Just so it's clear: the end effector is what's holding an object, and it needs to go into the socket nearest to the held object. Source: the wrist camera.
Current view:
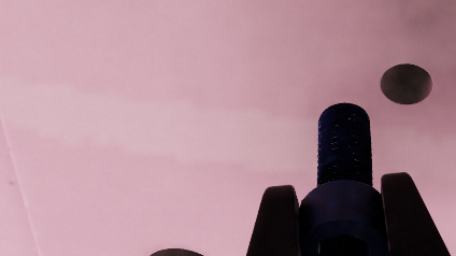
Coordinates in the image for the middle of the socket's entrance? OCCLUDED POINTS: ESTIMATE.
x=406, y=84
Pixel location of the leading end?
x=344, y=120
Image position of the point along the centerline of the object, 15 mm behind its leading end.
x=344, y=184
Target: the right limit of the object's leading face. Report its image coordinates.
x=370, y=121
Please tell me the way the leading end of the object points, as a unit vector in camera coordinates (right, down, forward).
[-0.04, -0.65, 0.76]
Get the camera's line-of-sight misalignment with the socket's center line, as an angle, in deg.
39
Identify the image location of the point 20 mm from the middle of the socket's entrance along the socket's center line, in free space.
x=403, y=164
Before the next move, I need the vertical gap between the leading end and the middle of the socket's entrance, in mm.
14.9
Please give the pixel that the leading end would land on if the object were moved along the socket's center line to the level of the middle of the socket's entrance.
x=350, y=63
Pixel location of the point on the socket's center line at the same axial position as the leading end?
x=404, y=143
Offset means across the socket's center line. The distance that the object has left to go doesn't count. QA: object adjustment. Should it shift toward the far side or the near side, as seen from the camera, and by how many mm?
Far side, 3.9 mm
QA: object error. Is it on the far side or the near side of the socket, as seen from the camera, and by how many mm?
Near side, 3.9 mm
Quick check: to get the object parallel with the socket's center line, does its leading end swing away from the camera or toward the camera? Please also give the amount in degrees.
3° toward
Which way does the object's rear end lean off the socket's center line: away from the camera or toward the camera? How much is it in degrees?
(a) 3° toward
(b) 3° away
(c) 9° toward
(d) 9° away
a
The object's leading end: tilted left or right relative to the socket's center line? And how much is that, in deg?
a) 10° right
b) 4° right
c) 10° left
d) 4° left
d
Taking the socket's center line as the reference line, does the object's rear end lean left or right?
Right
